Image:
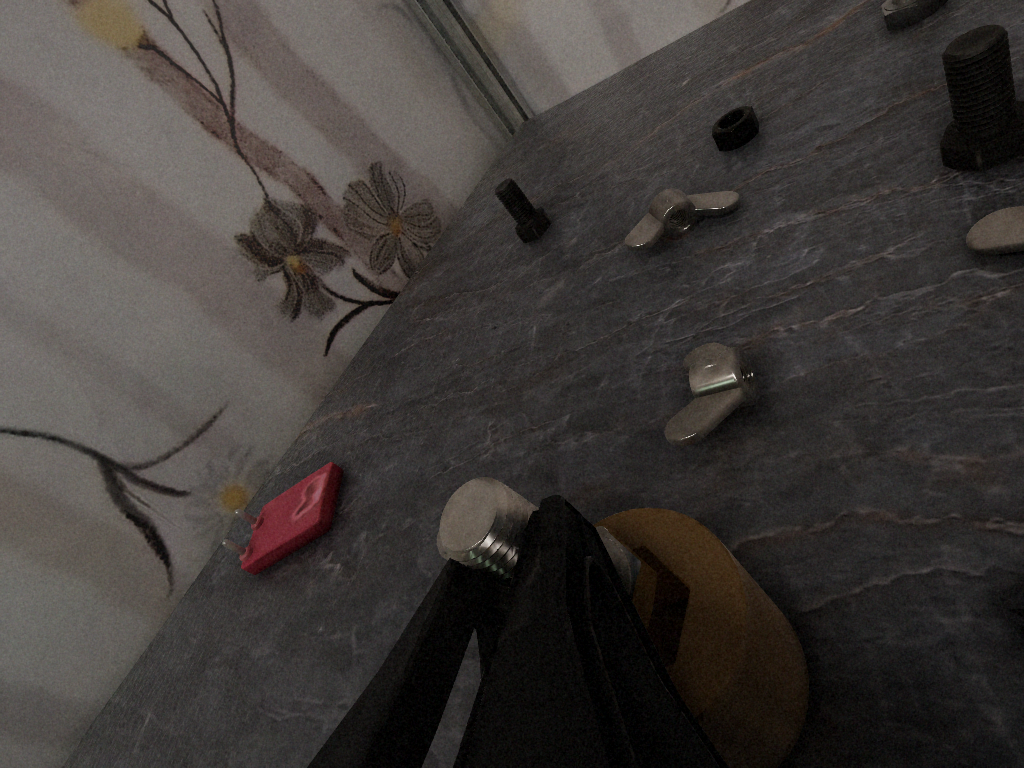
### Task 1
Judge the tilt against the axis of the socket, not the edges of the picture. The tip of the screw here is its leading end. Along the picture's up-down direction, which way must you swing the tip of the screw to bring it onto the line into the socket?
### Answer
Downward
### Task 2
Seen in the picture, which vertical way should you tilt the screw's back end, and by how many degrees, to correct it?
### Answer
Up, 4.2°
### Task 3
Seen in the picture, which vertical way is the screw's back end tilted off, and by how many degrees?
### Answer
Down, 4.2°
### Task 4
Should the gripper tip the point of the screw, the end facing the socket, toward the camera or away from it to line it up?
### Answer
Toward the camera
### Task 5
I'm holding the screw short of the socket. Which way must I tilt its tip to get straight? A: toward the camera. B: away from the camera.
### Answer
A
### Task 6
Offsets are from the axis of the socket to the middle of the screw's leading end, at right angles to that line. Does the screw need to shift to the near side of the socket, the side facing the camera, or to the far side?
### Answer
near
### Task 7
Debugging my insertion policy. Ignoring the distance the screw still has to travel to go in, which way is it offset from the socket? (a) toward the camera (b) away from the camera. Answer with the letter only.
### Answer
b
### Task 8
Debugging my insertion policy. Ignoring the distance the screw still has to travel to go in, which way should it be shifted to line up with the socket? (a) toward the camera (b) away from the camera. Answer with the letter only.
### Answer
a
